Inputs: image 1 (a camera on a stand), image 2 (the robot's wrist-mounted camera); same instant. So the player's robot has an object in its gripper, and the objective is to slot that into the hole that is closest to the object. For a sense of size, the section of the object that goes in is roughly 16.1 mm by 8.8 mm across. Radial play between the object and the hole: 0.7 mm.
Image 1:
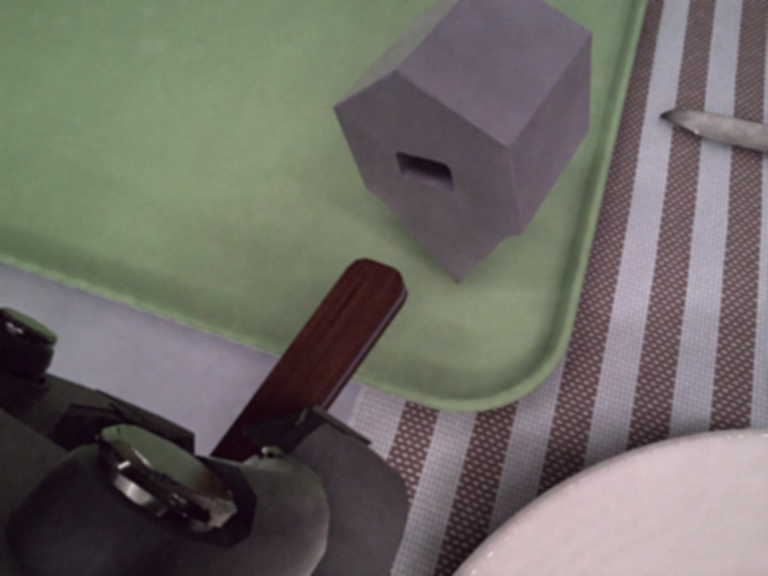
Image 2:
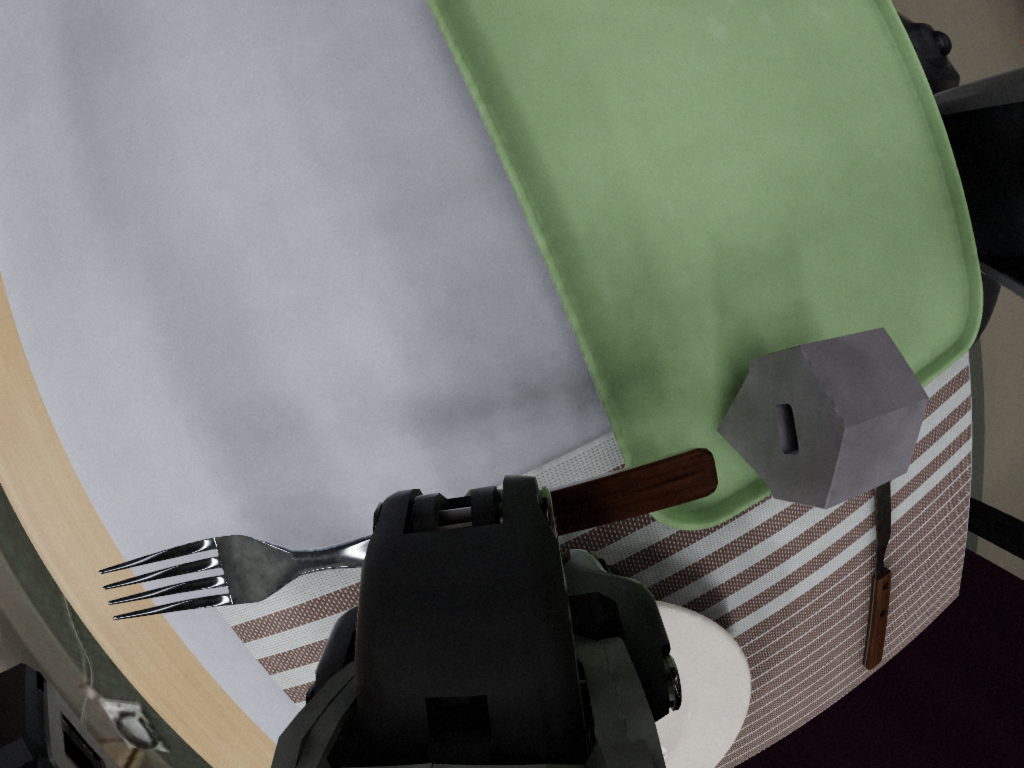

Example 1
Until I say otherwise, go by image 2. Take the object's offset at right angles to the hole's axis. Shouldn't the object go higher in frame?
Yes
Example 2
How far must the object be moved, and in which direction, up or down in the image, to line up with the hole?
5.2 mm up
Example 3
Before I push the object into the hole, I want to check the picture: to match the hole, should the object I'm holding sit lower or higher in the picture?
higher
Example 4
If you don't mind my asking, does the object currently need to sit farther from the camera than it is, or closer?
closer
